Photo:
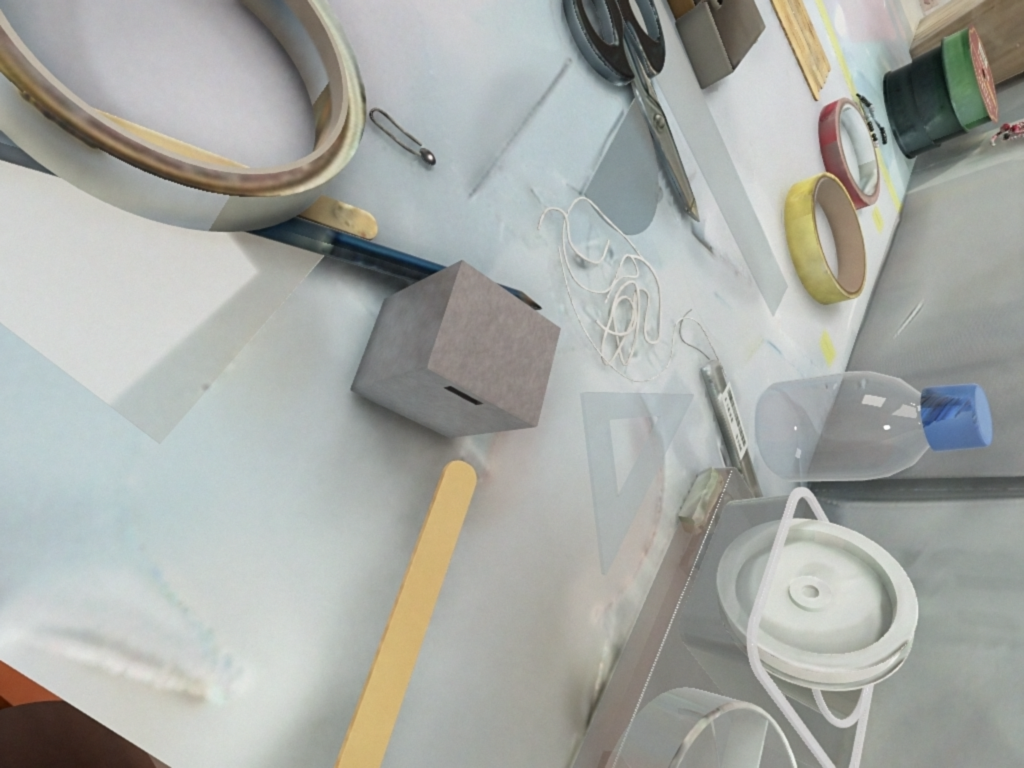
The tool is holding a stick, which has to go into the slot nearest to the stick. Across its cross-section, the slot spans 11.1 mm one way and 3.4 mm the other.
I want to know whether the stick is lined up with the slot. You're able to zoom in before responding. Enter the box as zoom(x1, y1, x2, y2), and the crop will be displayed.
zoom(320, 310, 630, 620)
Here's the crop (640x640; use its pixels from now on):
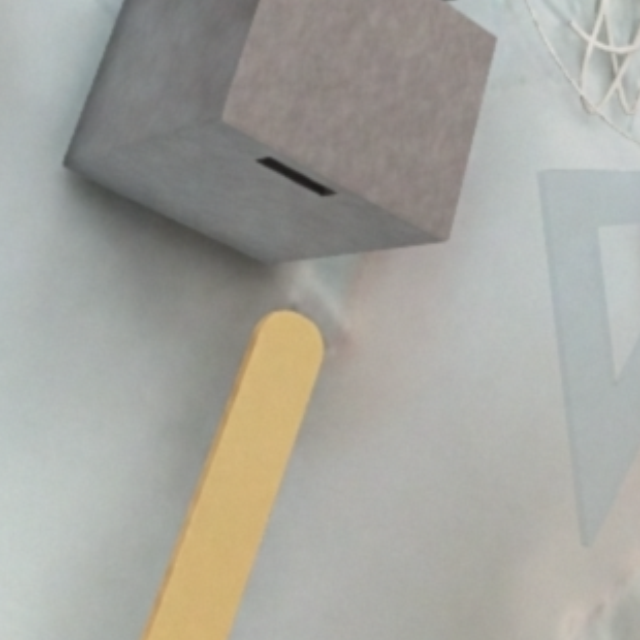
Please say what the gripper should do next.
Swing the stick's rear end 4° right, pivoting on its leading end. Roll it 3° clockwise, as seen from its rear end. Shift the stick 5.0 mm left and 6.7 mm closer to the camera. Then slide it straight in.
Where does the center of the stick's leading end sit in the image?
(298, 316)
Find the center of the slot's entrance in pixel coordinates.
(296, 177)
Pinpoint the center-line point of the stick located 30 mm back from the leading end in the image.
(213, 558)
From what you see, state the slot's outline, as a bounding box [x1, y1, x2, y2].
[253, 156, 338, 196]
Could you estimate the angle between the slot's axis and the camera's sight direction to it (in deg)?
70°
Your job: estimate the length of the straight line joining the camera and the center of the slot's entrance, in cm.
15.2 cm
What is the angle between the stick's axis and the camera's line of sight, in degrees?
75°
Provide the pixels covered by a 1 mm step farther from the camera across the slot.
2.7
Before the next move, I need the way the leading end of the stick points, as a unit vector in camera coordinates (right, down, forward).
[0.29, -0.87, 0.40]
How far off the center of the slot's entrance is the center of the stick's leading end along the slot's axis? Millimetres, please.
15.0 mm
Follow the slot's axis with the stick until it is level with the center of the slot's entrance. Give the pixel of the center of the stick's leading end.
(330, 205)
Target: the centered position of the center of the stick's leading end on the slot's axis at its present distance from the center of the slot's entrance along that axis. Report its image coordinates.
(262, 291)
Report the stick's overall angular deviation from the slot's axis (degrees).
4°
